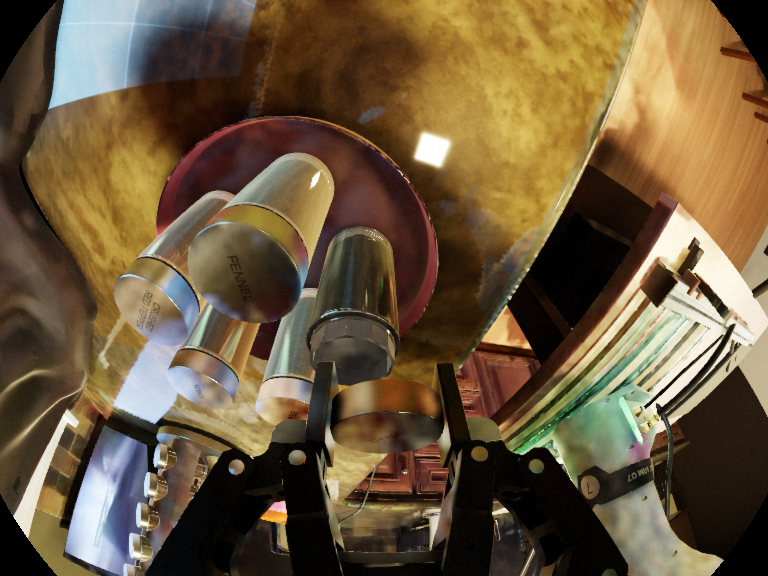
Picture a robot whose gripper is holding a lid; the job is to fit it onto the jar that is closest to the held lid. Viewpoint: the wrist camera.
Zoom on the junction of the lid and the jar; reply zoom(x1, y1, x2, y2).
zoom(250, 240, 500, 490)
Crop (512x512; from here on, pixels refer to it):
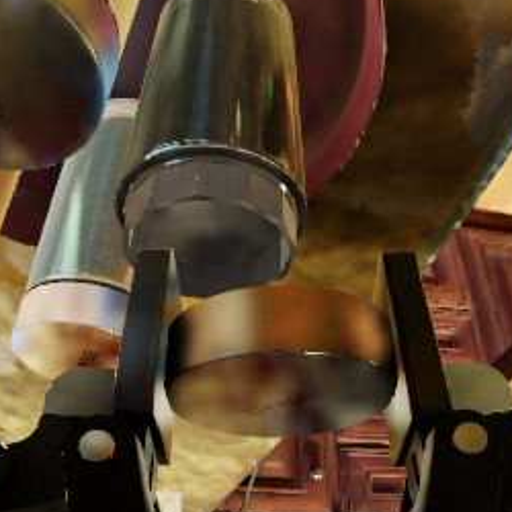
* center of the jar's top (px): [207, 254]
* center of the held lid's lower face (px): [279, 342]
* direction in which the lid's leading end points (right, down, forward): [-0.03, -0.65, 0.76]

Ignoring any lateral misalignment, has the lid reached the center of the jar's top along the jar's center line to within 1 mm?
no
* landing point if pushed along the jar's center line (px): [277, 258]
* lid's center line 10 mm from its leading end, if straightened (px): [280, 388]

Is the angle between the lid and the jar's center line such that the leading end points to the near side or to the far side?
near side

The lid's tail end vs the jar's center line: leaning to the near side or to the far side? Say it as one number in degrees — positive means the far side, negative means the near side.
+2

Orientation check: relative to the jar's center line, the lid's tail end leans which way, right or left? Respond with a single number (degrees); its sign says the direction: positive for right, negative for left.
+1

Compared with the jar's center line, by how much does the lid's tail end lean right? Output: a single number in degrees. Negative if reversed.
+1
